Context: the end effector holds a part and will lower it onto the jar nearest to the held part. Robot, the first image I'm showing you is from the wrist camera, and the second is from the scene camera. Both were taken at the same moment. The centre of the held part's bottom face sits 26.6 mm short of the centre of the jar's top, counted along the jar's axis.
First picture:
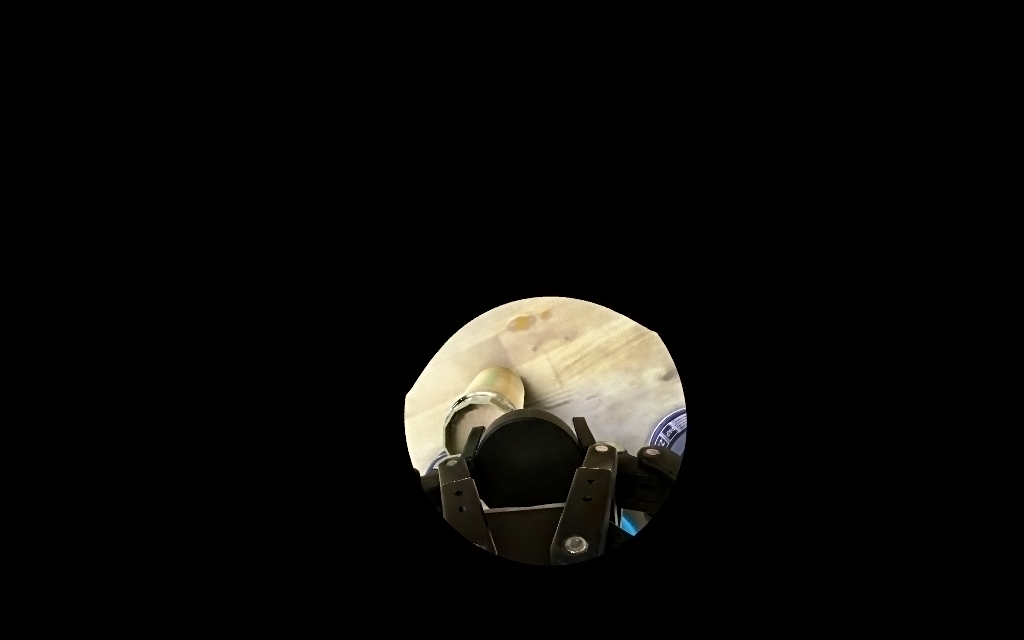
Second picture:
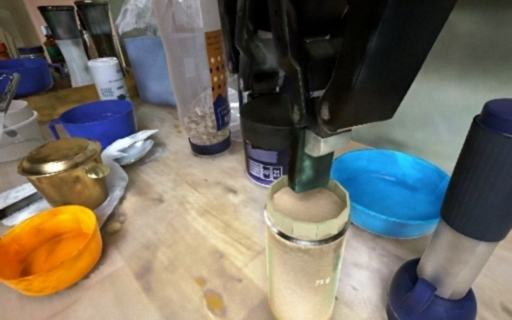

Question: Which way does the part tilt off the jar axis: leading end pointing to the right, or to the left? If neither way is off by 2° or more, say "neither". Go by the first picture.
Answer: neither

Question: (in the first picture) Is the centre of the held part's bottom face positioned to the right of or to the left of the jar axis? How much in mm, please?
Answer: right, 27.5 mm

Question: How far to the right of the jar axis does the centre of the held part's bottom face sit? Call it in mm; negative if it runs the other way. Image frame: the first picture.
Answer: 27.5

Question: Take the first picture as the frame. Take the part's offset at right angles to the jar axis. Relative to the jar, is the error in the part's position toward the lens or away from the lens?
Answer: Toward the lens

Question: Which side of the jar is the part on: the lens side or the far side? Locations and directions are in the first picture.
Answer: the lens side
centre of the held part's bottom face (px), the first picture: (529, 458)
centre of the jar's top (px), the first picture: (479, 438)
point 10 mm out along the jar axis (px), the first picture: (476, 446)
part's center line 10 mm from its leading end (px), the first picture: (528, 469)
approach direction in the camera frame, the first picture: [0.07, -0.05, 1.00]
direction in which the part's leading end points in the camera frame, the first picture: [0.07, -0.06, 1.00]
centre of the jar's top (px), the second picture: (307, 195)
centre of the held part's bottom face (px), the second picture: (284, 129)
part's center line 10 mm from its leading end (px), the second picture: (284, 113)
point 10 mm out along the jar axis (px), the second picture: (308, 180)
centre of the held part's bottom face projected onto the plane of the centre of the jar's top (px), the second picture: (283, 168)
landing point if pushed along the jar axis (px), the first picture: (529, 436)
